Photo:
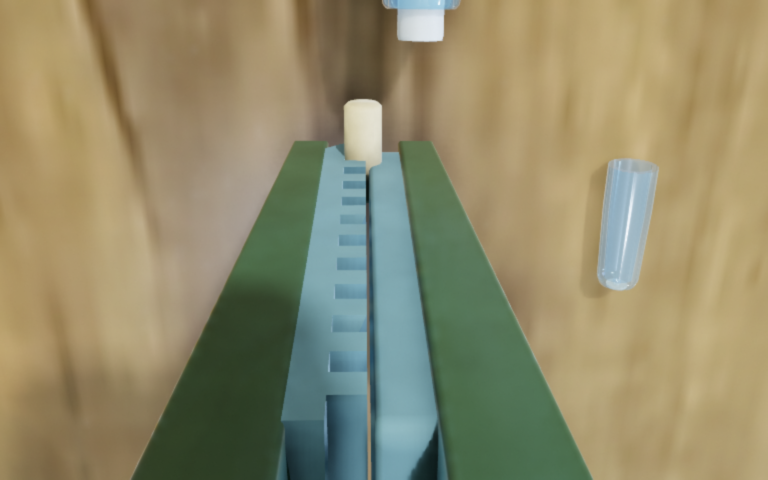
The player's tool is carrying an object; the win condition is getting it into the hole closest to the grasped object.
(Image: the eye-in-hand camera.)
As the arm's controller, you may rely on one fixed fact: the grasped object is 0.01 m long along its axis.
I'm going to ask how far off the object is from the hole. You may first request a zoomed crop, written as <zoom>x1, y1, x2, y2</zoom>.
<zoom>250, 0, 480, 230</zoom>
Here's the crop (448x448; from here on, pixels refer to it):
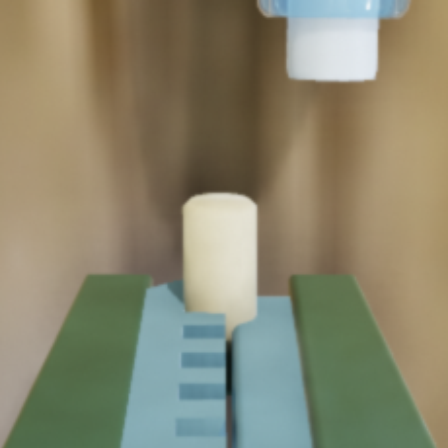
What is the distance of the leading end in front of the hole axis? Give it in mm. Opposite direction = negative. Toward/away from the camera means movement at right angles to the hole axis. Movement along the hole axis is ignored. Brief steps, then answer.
Leading end at [219, 200], hole at [331, 77]
Gap along the axis ≈ 5.7 mm
Pushed straight in, it lands at [219, 79]
Its miss has a component of 2.4 px toward the viewer
Scale that way ≈ 1.37 px/mm
Offset = 2.4 / 1.37 = 1.8 mm
So: 1.8
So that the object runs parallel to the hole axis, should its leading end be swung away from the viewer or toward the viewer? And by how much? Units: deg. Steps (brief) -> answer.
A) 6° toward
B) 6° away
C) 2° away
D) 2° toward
Leading end at [219, 200]
10 mm back along its center line: [221, 394]
If it were straight, that would be at [220, 401]
The difference has a component of 5.7 px away from the viewer
At about 5.38 px/mm, that's 5.7 / 5.38 = 1.1 mm
Its back end leans asin(1.1 / 10) = 6° that way, so its leading end points toward the viewer
So: B
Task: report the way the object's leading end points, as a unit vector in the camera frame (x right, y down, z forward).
[0.00, -0.91, -0.41]
